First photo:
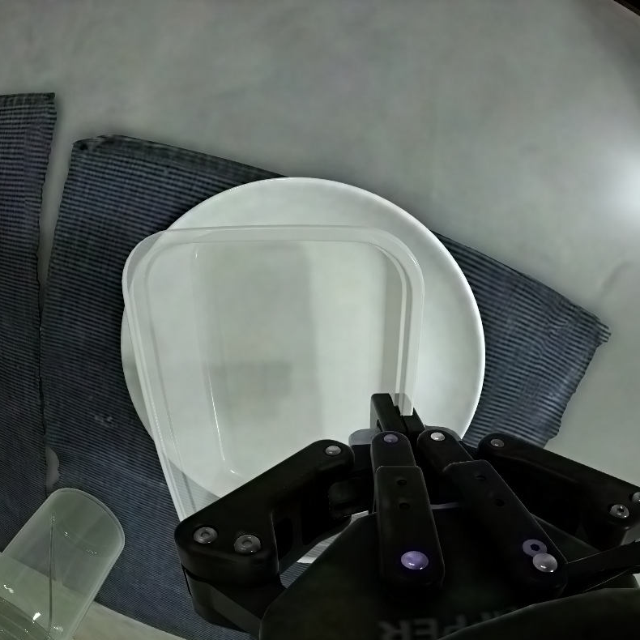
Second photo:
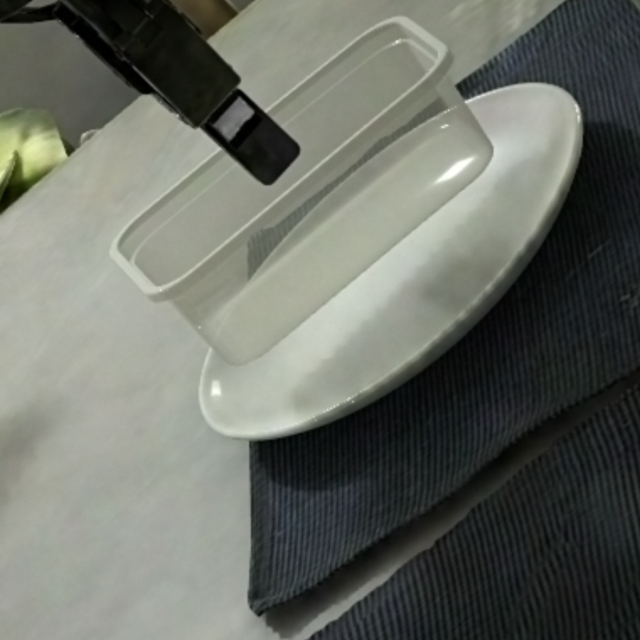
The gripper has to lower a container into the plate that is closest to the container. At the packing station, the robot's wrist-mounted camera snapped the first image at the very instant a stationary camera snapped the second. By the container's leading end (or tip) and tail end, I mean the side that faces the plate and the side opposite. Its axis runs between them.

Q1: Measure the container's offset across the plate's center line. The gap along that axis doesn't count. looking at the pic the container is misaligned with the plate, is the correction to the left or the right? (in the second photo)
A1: to the right
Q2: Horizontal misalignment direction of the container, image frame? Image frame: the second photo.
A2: left
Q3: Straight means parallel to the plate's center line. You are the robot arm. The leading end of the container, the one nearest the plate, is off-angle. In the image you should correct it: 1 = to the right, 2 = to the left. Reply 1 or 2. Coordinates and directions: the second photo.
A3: 1
